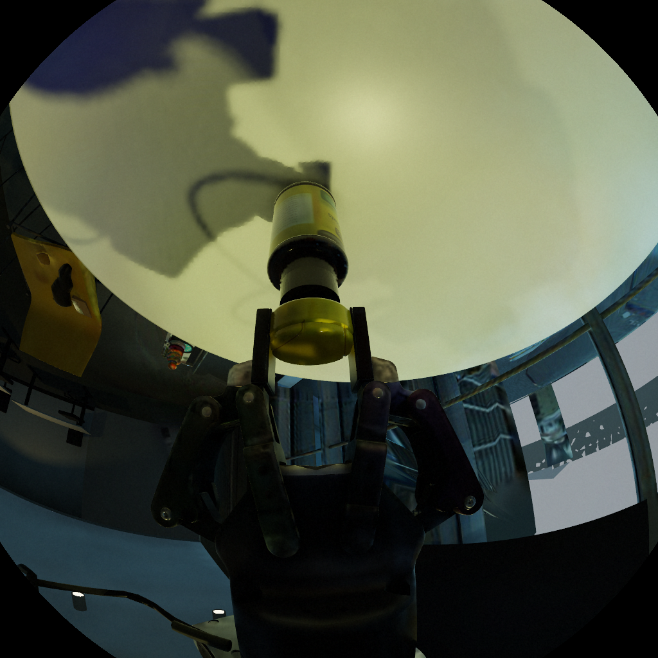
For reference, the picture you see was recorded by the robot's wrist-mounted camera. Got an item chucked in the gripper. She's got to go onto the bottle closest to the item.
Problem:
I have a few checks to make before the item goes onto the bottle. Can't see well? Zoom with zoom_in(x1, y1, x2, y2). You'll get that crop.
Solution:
zoom_in(240, 210, 380, 350)
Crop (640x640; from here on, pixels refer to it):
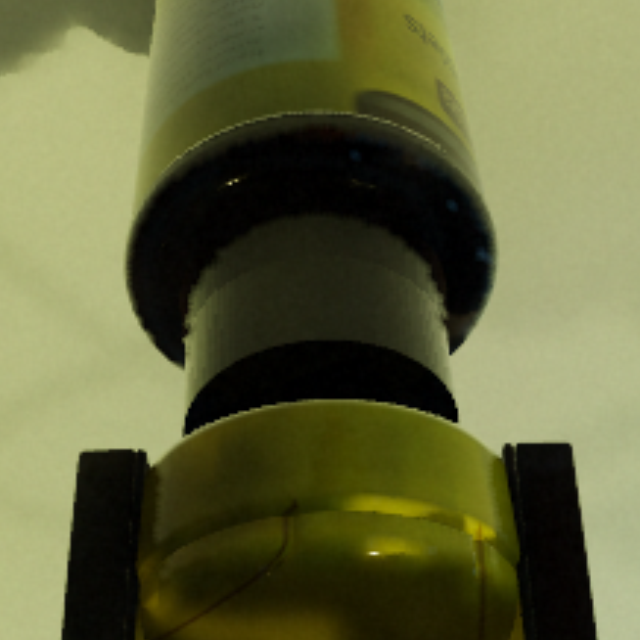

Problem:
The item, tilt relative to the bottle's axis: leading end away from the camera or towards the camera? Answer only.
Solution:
towards

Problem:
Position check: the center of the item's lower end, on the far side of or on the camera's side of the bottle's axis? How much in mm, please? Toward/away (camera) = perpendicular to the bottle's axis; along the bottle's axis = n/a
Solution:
camera's side, 6 mm

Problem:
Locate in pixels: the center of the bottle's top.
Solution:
(321, 436)

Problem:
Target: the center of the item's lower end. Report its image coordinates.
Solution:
(325, 508)

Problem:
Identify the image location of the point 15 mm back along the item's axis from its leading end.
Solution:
(330, 634)

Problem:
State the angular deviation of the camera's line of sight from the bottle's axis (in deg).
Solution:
51°

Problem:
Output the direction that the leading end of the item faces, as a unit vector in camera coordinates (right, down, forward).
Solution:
[-0.07, -0.88, 0.48]

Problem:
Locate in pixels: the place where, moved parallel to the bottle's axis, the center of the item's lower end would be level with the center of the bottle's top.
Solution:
(320, 402)
